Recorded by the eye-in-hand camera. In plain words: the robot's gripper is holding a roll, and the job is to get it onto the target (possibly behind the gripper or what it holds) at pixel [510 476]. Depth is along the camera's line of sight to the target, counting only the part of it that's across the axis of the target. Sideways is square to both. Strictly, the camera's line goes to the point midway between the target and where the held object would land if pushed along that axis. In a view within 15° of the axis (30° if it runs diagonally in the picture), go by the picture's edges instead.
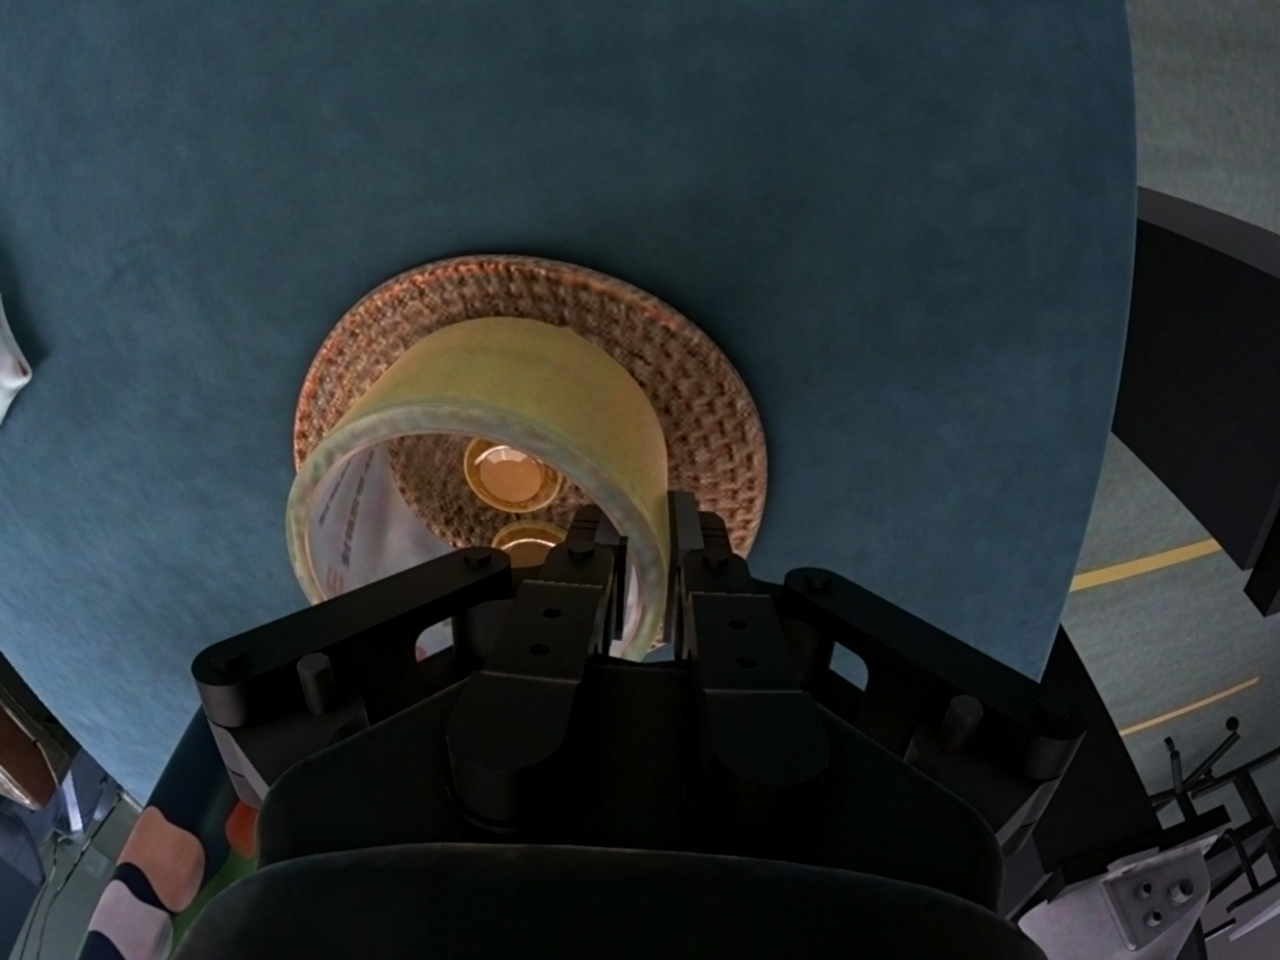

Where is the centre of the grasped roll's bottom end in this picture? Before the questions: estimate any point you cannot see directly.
[511, 465]
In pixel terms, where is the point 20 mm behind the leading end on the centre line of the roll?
[496, 504]
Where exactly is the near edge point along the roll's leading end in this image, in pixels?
[569, 330]
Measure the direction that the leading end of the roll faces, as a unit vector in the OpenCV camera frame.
[0.04, -0.53, 0.85]
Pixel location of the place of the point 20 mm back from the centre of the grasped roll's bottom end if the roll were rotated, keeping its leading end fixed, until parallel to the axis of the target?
[495, 505]
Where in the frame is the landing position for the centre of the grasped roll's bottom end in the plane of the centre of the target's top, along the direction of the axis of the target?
[513, 462]
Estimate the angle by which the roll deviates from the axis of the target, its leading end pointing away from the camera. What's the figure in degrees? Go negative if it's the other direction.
0
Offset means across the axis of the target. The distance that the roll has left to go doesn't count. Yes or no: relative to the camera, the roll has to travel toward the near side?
No
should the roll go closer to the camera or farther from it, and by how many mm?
farther from the camera, 4.9 mm
